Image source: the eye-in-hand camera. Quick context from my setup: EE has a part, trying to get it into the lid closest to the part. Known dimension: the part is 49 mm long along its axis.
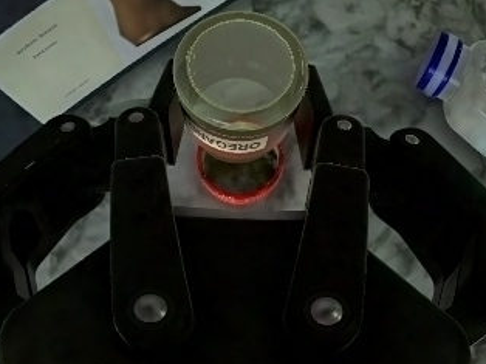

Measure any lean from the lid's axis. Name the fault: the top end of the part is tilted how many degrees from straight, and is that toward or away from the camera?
3 degrees toward the camera
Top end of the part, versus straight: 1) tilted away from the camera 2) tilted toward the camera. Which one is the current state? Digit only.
2
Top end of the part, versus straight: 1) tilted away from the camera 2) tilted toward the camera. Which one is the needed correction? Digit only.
1
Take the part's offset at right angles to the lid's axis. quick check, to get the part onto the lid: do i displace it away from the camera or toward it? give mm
toward the camera, 7.7 mm
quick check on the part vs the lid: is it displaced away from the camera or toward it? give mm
away from the camera, 7.7 mm
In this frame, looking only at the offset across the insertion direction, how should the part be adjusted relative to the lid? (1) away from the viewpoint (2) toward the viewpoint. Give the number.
2
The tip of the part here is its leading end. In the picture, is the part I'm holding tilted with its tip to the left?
Yes
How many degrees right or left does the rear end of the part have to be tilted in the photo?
4° left.
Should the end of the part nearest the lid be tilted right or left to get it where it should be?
right
